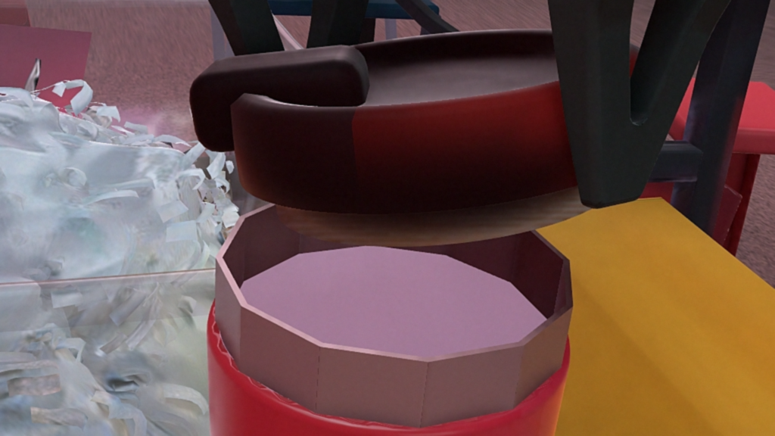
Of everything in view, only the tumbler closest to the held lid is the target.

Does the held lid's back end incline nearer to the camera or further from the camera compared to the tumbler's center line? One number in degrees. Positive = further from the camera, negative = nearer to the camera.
8

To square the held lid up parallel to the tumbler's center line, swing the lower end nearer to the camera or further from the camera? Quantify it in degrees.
8 deg further

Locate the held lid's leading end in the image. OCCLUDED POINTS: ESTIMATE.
(447, 188)

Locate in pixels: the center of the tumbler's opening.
(397, 259)

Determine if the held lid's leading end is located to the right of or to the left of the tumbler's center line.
Right

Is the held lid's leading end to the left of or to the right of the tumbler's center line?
Right

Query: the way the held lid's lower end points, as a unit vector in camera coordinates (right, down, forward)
[0.12, 0.94, 0.31]

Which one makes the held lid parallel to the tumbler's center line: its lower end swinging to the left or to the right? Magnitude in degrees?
12 deg left

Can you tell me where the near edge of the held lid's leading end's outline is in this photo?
(438, 247)

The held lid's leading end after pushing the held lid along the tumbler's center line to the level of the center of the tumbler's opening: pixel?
(438, 259)

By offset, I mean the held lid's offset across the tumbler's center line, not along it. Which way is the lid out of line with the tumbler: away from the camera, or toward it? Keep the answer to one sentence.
It is out of line away from the camera.

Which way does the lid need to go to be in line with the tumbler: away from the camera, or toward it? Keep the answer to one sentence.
It needs to go toward the camera.
